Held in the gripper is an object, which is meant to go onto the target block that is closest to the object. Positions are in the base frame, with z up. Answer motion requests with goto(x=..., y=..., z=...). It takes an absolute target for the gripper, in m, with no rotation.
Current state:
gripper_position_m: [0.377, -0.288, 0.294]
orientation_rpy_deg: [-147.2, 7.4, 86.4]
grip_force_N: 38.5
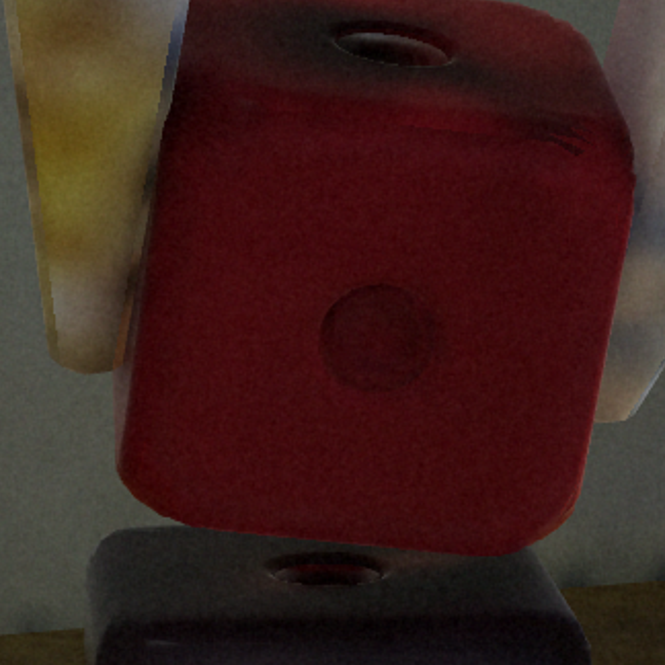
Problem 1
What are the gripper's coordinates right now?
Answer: [0.377, -0.288, 0.294]
